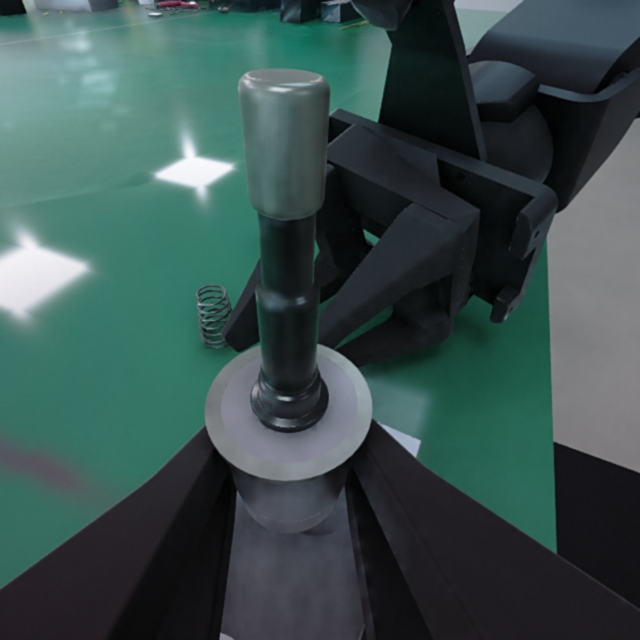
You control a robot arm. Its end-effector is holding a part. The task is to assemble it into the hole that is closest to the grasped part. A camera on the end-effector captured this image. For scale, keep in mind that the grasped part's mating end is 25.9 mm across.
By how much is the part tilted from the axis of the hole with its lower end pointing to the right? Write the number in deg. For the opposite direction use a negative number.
-1

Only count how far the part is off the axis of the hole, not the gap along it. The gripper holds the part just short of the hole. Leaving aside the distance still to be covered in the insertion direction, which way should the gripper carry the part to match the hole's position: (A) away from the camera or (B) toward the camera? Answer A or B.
A

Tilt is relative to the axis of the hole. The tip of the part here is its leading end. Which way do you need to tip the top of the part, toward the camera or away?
toward

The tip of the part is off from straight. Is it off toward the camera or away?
toward

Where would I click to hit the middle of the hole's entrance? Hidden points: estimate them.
(315, 477)

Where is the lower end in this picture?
(291, 479)

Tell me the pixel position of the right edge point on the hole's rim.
(367, 477)

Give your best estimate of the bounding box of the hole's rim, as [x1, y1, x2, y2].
[262, 429, 367, 535]

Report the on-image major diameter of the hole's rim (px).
106

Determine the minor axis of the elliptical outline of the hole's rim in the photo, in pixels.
105

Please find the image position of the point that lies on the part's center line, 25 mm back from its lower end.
(290, 421)

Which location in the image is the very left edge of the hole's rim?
(262, 477)

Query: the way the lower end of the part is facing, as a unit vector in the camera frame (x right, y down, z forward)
[-0.04, 0.74, 0.67]

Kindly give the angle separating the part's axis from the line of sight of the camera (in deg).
25

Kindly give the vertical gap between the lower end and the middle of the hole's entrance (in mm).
12.2

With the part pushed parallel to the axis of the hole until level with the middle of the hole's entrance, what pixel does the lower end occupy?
(292, 498)

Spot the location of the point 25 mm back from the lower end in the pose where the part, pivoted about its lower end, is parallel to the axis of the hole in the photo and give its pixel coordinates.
(288, 425)
